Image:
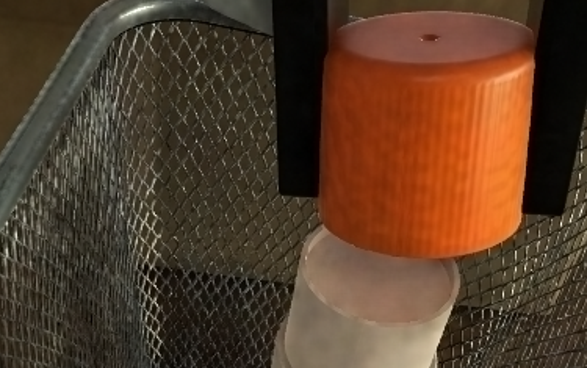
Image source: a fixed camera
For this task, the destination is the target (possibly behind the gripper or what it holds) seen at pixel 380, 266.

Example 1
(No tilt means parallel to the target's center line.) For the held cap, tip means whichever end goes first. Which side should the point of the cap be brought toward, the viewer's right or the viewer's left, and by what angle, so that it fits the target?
The viewer's left, 11°

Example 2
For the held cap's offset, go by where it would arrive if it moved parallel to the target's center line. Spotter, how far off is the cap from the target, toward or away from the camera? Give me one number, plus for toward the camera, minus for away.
-1.7 mm

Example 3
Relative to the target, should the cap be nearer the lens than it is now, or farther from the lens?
Nearer

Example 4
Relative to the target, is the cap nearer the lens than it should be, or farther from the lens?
Farther

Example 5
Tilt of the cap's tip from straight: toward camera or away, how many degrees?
Toward, 13°

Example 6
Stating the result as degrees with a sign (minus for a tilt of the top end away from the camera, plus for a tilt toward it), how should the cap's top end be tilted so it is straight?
+13°

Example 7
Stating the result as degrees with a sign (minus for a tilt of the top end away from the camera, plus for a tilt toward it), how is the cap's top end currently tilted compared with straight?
-13°

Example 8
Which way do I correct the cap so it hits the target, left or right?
left

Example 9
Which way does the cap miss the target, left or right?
right

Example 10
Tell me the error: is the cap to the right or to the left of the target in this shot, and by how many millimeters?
To the right, 2.9 millimeters
